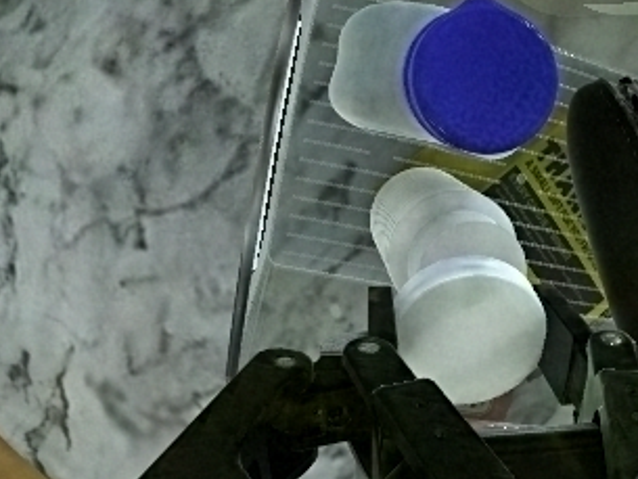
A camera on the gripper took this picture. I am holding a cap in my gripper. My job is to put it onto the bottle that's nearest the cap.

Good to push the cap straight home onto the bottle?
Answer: Not yet. Swing the cap's back end 5° right and 9° up in the image, pivoting on its leading end. Shift the cap 11.1 mm right and 4.4 mm up in the image. Then push it straight on.

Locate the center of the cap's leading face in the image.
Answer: (463, 323)

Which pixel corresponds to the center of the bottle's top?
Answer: (472, 277)

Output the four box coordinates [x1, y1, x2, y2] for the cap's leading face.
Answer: [387, 255, 538, 382]

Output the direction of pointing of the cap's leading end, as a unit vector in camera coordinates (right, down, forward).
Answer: [-0.01, -0.45, 0.89]

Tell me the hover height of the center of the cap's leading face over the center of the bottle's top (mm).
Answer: 28.5

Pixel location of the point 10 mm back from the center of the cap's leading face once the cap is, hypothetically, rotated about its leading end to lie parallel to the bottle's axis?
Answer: (473, 338)

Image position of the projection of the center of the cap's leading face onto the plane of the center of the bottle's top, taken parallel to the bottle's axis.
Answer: (441, 290)

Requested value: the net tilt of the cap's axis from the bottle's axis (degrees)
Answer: 11
